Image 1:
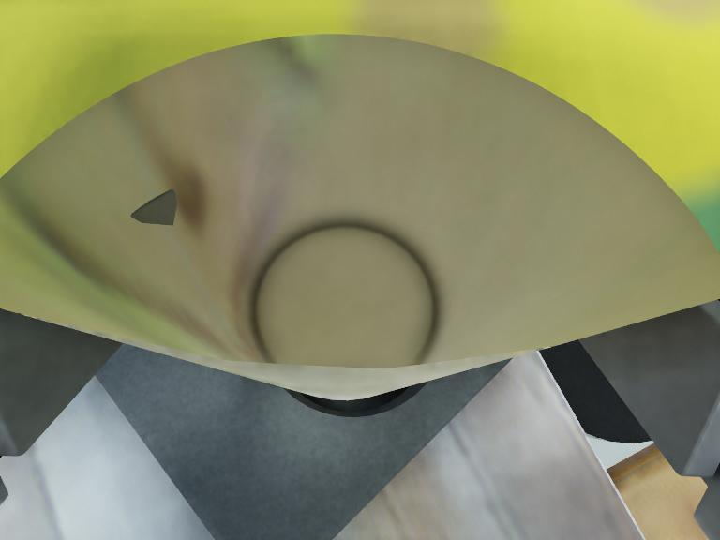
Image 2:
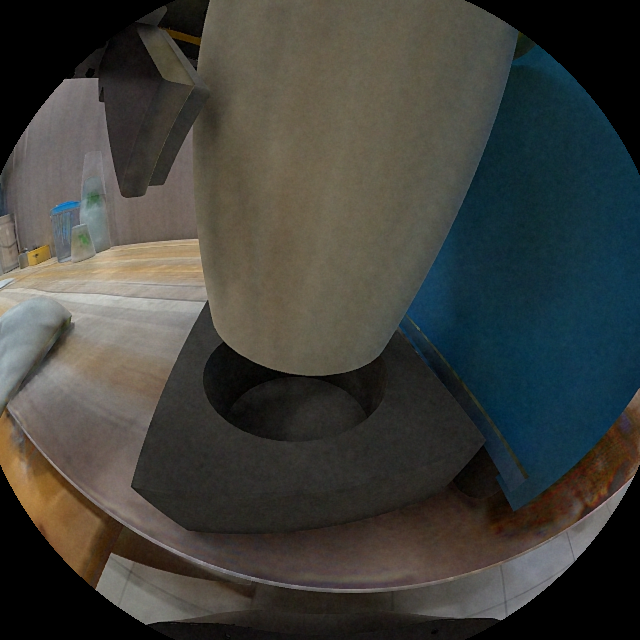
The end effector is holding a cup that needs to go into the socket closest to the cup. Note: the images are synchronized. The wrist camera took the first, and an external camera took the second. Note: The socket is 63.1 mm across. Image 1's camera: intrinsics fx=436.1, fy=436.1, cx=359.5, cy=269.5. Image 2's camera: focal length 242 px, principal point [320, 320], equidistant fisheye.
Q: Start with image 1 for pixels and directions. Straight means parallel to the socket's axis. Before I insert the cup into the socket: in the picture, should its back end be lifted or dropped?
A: Dropped
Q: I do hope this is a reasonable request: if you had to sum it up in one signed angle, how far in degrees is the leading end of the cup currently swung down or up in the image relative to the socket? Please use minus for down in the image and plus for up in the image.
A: -9°
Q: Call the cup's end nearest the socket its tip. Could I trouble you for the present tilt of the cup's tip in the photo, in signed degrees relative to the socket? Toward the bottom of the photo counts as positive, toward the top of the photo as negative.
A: +9°
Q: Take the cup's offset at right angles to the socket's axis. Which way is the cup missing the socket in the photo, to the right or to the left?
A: It's missing it to the left.
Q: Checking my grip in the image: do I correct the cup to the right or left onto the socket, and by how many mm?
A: Right, 2.8 mm
